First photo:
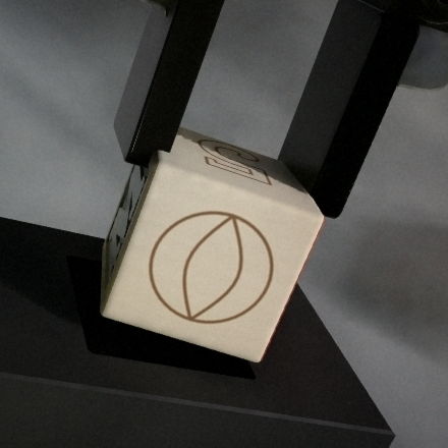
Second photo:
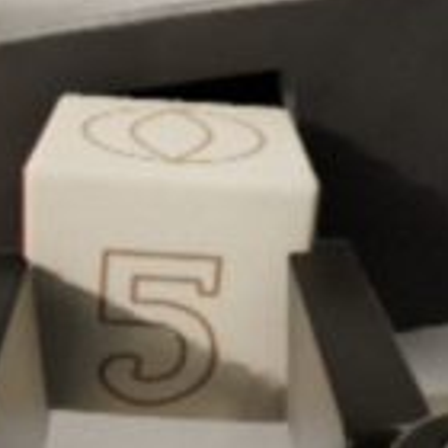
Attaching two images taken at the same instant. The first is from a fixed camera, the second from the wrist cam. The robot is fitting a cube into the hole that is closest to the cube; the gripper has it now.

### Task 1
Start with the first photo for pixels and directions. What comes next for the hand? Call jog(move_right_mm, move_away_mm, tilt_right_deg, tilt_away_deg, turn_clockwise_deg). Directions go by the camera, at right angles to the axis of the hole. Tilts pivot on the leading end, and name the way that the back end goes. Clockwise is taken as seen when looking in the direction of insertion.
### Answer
jog(-2.5, -1.1, 1, -4, -12)
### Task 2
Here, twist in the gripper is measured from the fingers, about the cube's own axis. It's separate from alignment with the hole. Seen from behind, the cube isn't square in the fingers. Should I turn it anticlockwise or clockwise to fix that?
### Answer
anticlockwise
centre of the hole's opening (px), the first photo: (156, 314)
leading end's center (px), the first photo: (175, 303)
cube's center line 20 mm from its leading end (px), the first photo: (212, 211)
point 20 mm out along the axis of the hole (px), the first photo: (193, 226)
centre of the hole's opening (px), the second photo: (187, 195)
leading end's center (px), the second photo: (168, 204)
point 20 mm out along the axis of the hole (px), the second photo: (189, 243)
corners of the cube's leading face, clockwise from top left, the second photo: (60, 92), (290, 107), (267, 305), (56, 292)
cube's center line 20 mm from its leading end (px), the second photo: (165, 267)
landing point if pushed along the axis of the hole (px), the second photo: (168, 197)
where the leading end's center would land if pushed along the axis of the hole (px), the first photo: (169, 316)
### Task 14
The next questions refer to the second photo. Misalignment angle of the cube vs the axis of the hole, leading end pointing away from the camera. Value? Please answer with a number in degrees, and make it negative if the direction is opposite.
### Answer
-4
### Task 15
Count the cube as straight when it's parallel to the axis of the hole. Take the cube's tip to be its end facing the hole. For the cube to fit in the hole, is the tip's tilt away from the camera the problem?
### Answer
No
